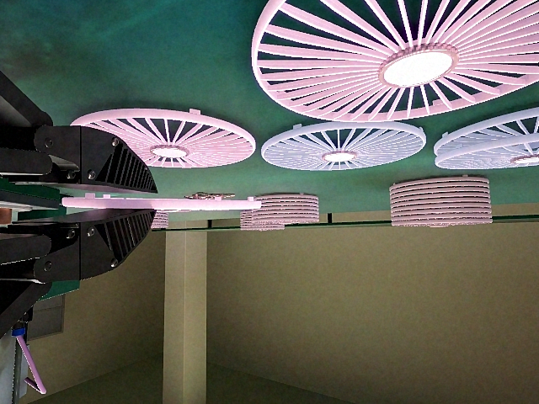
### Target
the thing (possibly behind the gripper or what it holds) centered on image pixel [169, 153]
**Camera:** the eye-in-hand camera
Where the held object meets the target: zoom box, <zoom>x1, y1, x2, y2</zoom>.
<zoom>30, 50, 280, 300</zoom>
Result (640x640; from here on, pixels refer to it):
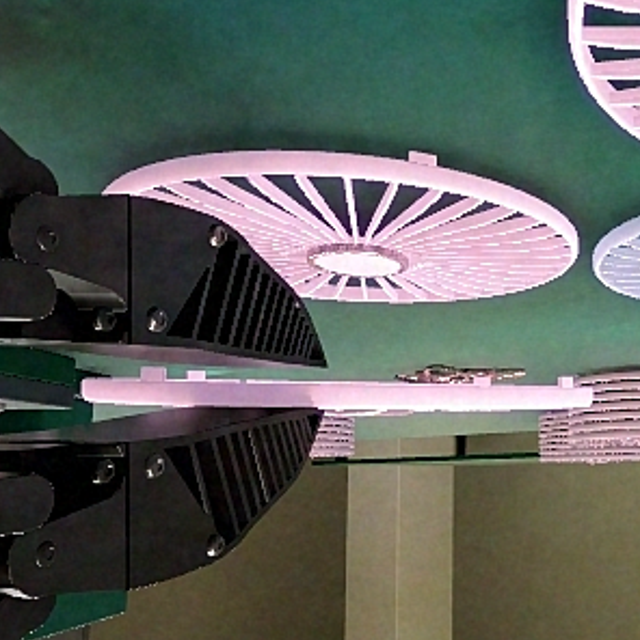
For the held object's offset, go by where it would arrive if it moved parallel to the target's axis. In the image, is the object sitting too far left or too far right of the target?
Right
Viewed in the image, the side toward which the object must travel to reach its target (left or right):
Left
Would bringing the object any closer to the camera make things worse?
Yes
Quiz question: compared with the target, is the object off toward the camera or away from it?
Toward it
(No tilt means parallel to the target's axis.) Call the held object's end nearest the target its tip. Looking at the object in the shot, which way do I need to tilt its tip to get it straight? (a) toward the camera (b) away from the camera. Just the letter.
b
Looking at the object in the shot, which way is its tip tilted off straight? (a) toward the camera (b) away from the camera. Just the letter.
a
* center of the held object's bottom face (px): [360, 373]
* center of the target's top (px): [357, 266]
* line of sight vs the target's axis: 75°
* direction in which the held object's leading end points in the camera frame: [0.02, -1.00, -0.01]
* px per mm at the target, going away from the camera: 0.8
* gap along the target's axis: 36.3 mm
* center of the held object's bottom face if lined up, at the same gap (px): [355, 377]
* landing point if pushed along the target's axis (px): [362, 257]
